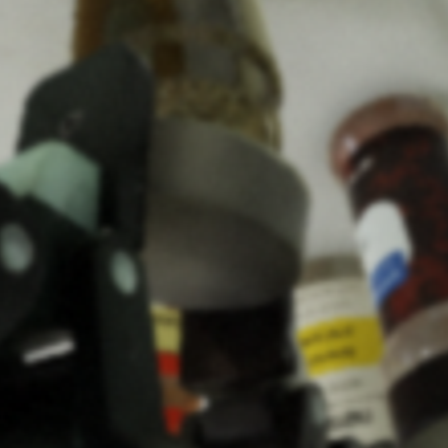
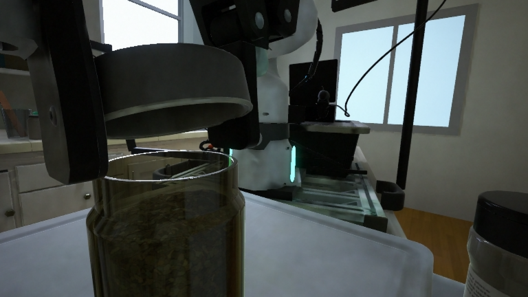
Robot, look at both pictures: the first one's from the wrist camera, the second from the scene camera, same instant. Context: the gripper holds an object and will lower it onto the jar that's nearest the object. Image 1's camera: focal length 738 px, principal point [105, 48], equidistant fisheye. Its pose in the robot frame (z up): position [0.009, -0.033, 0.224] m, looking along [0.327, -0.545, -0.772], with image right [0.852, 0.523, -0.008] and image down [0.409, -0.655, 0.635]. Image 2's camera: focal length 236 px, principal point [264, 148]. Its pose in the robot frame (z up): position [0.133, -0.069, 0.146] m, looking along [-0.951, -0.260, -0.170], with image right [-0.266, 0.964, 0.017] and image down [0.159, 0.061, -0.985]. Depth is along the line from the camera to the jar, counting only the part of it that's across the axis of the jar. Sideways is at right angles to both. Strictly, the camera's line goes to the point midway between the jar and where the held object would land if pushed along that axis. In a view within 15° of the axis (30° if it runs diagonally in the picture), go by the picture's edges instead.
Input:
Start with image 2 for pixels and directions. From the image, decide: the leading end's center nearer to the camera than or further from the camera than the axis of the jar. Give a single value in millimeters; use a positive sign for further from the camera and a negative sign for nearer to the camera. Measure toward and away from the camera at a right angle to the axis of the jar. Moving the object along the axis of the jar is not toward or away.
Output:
0

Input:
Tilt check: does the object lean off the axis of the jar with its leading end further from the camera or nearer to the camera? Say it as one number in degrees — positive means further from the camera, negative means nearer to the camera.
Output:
-14

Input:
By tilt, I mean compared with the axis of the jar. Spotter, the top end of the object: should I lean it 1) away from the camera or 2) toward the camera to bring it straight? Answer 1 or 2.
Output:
2

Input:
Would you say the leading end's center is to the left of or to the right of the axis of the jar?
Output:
Right

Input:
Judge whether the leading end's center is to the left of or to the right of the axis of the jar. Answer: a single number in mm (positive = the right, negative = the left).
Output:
2

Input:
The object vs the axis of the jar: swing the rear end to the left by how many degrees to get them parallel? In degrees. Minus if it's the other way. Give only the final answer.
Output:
-9

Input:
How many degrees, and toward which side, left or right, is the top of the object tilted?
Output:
9 degrees, left
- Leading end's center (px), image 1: [183, 191]
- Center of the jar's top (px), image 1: [180, 153]
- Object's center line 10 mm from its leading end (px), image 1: [173, 241]
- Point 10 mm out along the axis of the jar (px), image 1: [184, 194]
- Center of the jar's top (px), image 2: [171, 161]
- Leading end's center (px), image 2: [178, 123]
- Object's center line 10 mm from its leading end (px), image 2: [170, 90]
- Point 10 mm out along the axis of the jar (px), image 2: [170, 128]
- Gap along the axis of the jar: 11 mm
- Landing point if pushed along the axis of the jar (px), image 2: [179, 161]
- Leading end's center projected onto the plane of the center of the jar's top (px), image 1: [179, 145]
